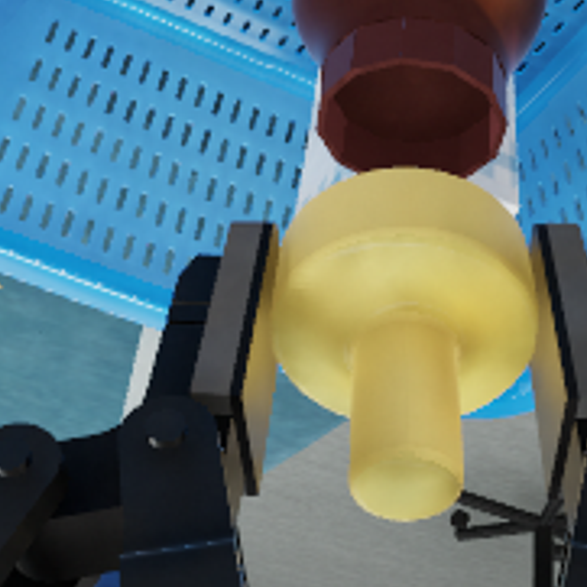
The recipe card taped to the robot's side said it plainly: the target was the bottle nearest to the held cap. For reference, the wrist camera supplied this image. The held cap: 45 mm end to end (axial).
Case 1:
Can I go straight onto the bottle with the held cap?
Not yet. Tilt the held cap's tail end 3 deg left and 16 deg away from the camera, pivoting on its leading end. Shift the held cap 1.7 mm toward the camera. Then guide it straight on.
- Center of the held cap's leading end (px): (403, 270)
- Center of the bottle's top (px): (410, 127)
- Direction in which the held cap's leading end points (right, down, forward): [0.02, -0.49, 0.87]
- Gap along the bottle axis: 29.6 mm
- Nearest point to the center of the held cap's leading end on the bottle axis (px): (402, 264)
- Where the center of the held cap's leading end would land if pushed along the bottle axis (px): (412, 134)
